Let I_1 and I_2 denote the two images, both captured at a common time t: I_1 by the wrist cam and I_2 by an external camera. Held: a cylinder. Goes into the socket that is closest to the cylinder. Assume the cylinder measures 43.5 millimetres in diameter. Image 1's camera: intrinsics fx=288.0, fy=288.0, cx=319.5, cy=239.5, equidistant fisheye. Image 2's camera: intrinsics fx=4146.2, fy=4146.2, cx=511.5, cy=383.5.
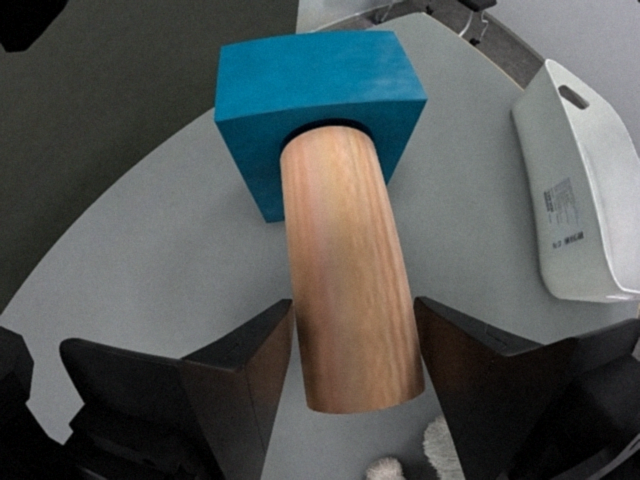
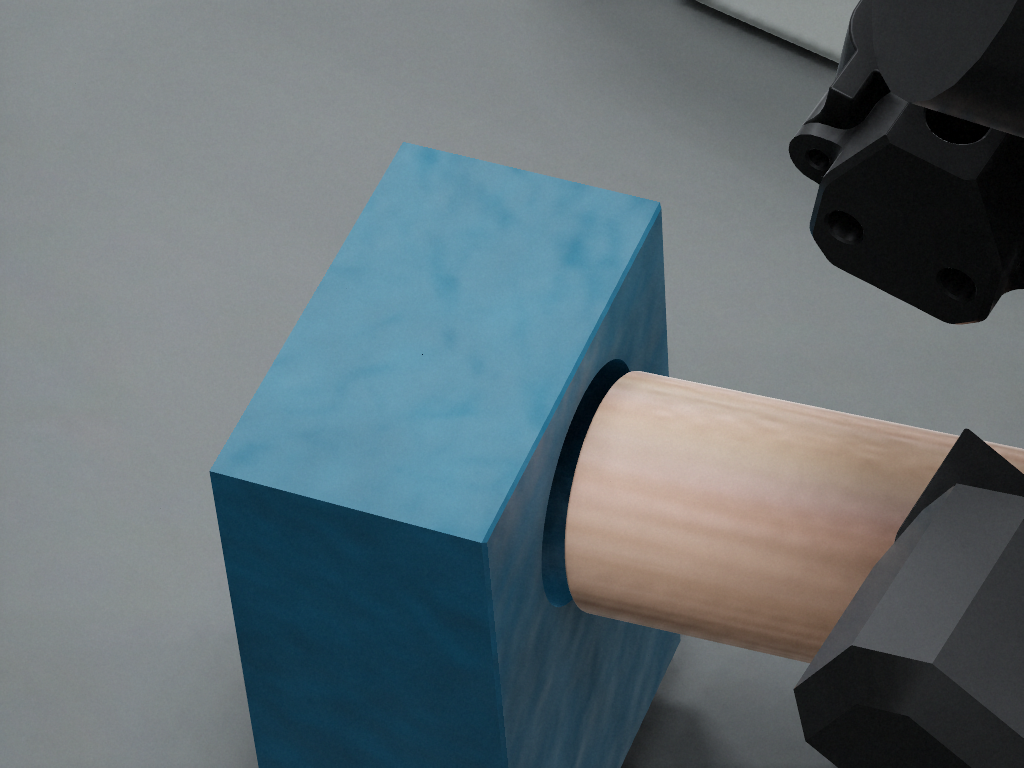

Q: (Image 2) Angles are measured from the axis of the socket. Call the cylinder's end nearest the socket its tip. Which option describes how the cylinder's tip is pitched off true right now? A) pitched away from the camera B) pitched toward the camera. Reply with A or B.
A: A
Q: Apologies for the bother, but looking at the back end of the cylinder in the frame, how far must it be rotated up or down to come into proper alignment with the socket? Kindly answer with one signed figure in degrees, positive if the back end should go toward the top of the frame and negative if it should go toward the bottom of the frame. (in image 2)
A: -2°
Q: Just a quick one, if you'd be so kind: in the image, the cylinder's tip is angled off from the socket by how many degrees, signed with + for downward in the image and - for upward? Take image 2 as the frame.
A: +2°
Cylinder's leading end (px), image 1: [327, 157]
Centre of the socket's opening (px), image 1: [327, 149]
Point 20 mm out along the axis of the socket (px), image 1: [334, 186]
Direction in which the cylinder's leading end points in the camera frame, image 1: [-0.13, -0.93, 0.34]
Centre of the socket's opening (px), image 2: [588, 483]
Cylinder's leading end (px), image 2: [612, 491]
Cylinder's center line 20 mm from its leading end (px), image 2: [718, 514]
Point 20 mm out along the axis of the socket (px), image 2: [695, 510]
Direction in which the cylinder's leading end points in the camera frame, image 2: [-0.91, -0.19, 0.36]
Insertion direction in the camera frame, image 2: [-0.93, -0.23, 0.29]
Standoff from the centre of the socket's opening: 0.0046 m
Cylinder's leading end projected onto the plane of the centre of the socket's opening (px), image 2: [588, 485]
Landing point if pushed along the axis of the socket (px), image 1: [326, 149]
